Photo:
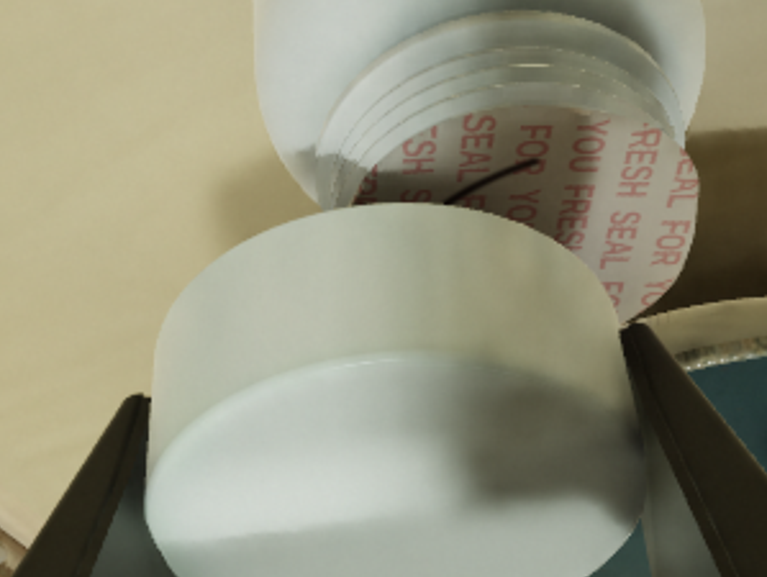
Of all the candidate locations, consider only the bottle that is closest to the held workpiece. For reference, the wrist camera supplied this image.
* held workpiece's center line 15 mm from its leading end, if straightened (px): (404, 502)
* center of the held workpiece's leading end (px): (390, 368)
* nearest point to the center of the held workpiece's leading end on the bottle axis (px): (535, 324)
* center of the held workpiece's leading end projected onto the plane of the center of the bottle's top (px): (383, 294)
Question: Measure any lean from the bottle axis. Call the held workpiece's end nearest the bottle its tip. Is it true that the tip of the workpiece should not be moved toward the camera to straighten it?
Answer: No
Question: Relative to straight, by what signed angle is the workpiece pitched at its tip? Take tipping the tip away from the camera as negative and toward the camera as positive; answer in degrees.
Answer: -2°
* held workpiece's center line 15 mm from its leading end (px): (400, 500)
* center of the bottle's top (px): (521, 251)
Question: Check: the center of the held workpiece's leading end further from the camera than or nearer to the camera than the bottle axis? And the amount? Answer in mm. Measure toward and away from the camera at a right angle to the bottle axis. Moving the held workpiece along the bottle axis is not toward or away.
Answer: further, 3.3 mm
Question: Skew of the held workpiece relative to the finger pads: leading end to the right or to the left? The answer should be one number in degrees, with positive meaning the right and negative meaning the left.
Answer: 0
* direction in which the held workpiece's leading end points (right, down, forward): [-0.10, -0.73, 0.67]
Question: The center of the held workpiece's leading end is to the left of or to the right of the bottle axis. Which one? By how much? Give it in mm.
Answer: left, 14.3 mm
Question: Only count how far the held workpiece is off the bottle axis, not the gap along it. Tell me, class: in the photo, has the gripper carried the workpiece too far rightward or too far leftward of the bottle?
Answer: It has carried it too far leftward.
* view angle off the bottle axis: 48°
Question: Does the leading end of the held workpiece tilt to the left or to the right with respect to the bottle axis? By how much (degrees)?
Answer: right, 1°
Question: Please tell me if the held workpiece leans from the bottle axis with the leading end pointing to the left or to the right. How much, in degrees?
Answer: right, 1°
